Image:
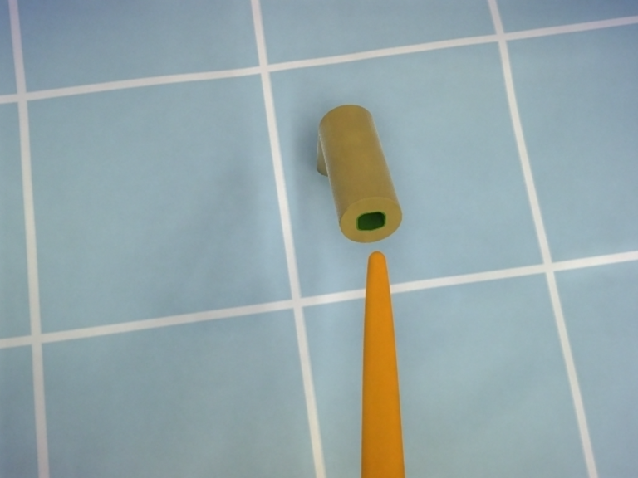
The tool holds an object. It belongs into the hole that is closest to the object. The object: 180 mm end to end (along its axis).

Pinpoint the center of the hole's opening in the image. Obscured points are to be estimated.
[371, 221]
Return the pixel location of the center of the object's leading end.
[376, 252]
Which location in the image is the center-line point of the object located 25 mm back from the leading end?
[379, 347]
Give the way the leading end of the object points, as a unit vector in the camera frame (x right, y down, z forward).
[0.03, -0.81, 0.58]
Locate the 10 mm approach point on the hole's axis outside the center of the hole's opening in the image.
[379, 251]
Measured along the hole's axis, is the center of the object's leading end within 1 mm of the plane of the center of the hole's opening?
no
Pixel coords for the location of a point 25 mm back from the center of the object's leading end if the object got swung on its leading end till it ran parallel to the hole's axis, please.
[399, 339]
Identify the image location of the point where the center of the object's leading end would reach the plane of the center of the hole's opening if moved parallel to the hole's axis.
[367, 215]
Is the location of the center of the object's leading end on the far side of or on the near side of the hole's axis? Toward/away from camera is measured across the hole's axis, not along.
near side
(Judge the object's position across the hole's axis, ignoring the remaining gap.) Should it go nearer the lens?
No
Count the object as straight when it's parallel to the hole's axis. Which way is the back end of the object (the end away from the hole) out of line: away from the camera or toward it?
Away from the camera
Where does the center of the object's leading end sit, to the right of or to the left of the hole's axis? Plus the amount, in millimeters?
1 mm left
